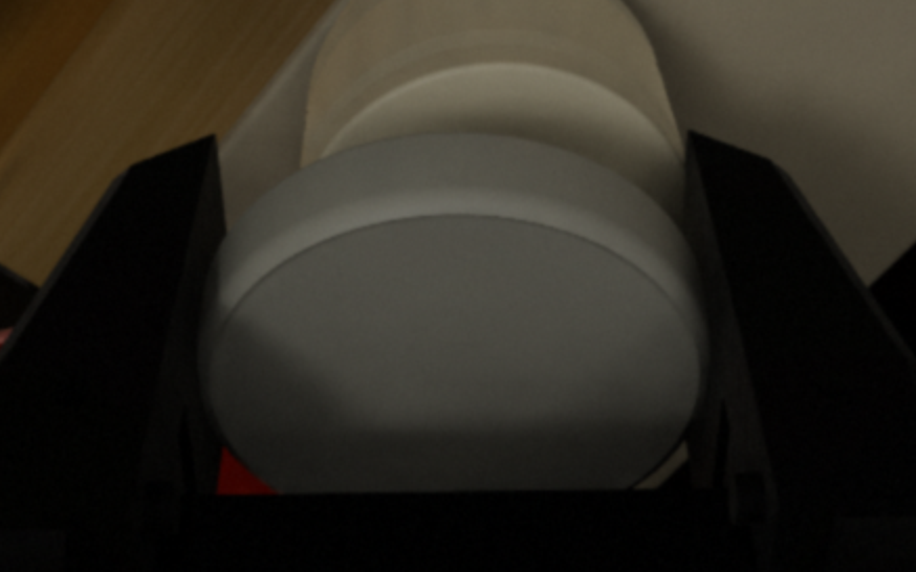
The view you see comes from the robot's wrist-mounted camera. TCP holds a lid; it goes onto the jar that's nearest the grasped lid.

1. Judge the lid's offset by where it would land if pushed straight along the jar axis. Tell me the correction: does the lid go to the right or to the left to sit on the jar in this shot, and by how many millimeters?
To the right, 4.5 millimeters
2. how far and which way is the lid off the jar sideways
4.5 mm left
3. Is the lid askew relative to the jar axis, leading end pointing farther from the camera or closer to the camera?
Closer
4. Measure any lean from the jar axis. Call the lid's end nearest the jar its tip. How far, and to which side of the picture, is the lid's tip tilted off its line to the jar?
2° to the right
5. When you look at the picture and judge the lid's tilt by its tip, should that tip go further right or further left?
The tip should go further left.
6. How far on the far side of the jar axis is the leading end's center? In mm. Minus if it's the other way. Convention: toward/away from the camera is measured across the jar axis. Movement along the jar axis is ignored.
0.3
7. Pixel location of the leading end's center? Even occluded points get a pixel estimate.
(454, 317)
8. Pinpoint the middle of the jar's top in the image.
(498, 251)
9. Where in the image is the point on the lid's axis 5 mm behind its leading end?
(455, 359)
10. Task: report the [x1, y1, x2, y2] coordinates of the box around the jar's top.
[297, 67, 698, 414]
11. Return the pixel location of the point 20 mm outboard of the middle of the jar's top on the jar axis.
(508, 368)
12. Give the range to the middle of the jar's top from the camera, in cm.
15.8 cm
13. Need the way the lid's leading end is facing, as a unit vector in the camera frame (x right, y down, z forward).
[-0.03, -0.68, 0.73]
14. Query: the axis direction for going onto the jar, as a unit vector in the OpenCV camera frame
[-0.05, -0.48, 0.88]
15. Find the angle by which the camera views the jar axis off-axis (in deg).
30°
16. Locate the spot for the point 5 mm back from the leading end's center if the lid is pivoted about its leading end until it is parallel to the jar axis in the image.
(455, 348)
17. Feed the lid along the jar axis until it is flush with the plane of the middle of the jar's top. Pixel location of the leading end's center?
(452, 256)
